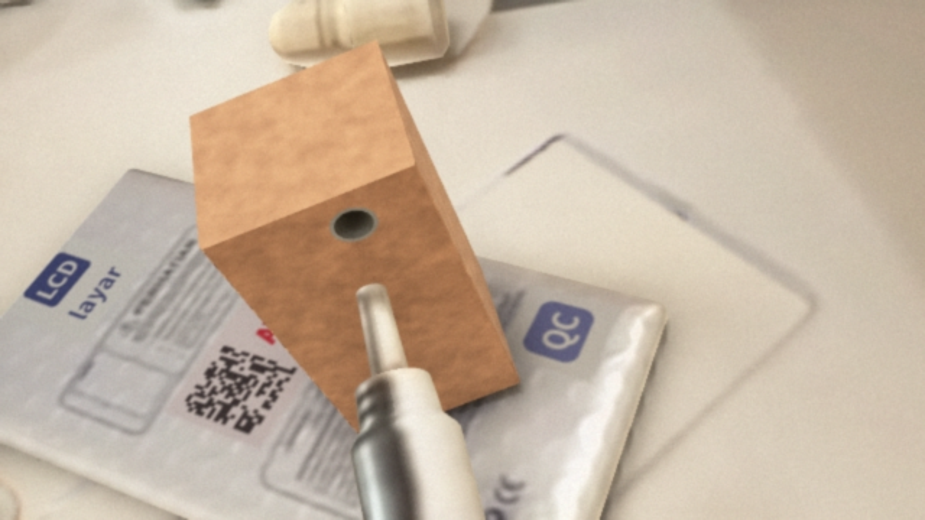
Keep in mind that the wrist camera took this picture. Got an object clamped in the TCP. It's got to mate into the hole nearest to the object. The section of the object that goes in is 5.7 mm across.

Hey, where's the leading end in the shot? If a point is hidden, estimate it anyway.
(371, 291)

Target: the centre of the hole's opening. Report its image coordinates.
(354, 224)

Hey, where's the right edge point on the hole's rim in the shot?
(373, 220)

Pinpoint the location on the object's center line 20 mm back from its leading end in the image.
(397, 403)

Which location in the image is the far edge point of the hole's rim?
(357, 238)

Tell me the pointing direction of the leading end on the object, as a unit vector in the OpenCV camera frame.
[-0.25, -0.84, 0.49]

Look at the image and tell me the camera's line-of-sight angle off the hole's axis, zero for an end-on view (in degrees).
46

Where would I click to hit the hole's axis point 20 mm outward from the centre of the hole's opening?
(375, 316)

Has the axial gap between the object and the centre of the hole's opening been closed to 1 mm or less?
no

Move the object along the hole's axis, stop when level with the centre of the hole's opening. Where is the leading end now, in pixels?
(359, 241)

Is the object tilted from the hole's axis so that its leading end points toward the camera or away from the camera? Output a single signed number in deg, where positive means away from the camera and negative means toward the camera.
-11

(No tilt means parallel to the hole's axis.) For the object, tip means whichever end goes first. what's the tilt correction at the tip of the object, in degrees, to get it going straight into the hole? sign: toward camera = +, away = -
-11°

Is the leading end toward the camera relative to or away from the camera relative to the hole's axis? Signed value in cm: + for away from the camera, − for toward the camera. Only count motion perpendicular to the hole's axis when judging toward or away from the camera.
0.44

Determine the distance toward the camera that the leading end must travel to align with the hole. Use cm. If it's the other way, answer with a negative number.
0.44

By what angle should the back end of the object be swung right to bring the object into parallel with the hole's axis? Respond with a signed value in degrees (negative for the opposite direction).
0
